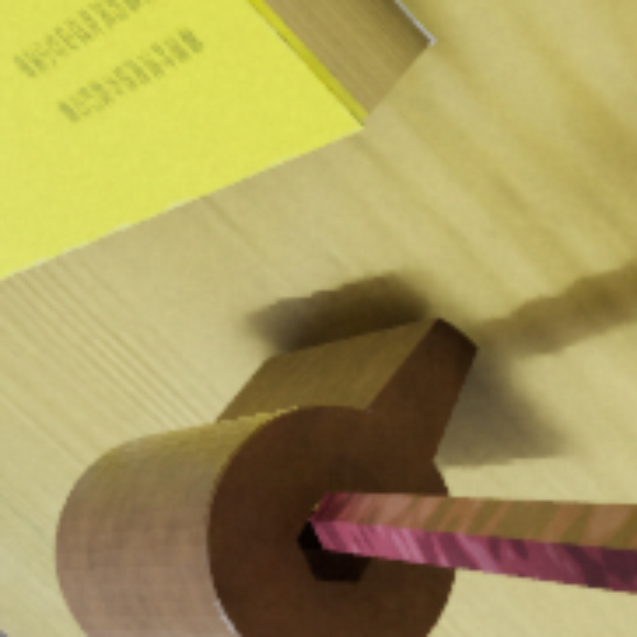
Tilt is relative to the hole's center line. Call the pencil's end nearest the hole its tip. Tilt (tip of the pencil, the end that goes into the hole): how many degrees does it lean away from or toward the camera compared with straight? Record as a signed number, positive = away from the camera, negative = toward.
12°

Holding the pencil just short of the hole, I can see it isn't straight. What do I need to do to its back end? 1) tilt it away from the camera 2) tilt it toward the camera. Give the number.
1

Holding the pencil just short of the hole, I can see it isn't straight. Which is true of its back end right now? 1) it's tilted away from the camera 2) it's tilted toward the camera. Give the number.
2

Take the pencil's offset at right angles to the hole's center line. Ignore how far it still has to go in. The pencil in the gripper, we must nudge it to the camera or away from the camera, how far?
Away from the camera, 1 mm.

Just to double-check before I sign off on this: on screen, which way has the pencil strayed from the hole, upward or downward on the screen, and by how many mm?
Upward, 2 mm

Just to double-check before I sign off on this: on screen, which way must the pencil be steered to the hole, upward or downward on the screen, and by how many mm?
Downward, 2 mm

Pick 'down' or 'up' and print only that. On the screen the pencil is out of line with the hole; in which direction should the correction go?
down

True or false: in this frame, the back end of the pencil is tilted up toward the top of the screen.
False

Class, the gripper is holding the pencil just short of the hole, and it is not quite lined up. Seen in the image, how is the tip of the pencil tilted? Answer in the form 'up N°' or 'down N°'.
up 3°
